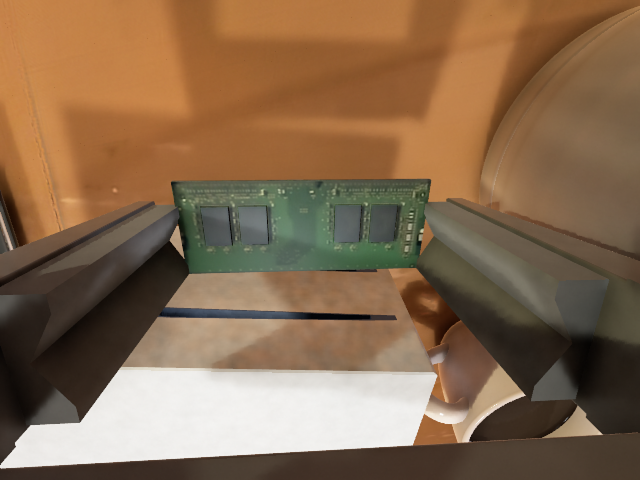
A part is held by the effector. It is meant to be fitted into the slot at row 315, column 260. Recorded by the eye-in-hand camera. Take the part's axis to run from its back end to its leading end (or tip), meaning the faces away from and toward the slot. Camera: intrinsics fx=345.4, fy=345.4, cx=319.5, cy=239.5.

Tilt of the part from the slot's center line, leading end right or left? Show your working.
Leading end at (305,270)
20 mm back along its center line: (304,209)
If it were straight, that would be at (310,210)
The difference has a component of 6.2 px left
At about 3.54 px/mm, that's 6.2 / 3.54 = 1.8 mm
Its back end leans asin(1.8 / 20) = 5° that way, so its leading end points right
=> Right
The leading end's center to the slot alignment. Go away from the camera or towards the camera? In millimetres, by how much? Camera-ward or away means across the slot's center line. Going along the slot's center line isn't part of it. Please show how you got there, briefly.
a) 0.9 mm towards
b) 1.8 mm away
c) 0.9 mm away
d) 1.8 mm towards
Leading end at (305,270), slot at (260,315)
Gap along the axis ≈ 16.8 mm
Pushed straight in, it lands at (300,313)
Its miss has a component of 3.5 px away from the camera
Scale that way ≈ 1.99 px/mm
Offset = 3.5 / 1.99 = 1.8 mm
=> d
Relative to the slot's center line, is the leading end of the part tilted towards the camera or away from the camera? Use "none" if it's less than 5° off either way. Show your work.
Leading end at (305,270)
20 mm back along its center line: (304,209)
If it were straight, that would be at (310,210)
The difference has a component of 0.5 px away from the camera
At about 1.34 px/mm, that's 0.5 / 1.34 = 0.4 mm
Its back end leans asin(0.4 / 20) = 1° that way, so its leading end points towards the camera
=> none
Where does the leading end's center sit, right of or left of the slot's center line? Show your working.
Leading end at (305,270), slot at (260,315)
Gap along the axis ≈ 16.8 mm
Pushed straight in, it lands at (300,313)
Its miss has a component of 40.2 px right
Scale that way ≈ 3.09 px/mm
Offset = 40.2 / 3.09 = 13.0 mm
=> Right
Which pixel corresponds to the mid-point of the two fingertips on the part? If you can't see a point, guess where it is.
(304,229)
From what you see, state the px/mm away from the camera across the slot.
2.0
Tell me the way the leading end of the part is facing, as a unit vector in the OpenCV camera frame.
[-0.01, 0.90, 0.44]
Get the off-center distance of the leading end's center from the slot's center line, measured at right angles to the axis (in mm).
13.1 mm
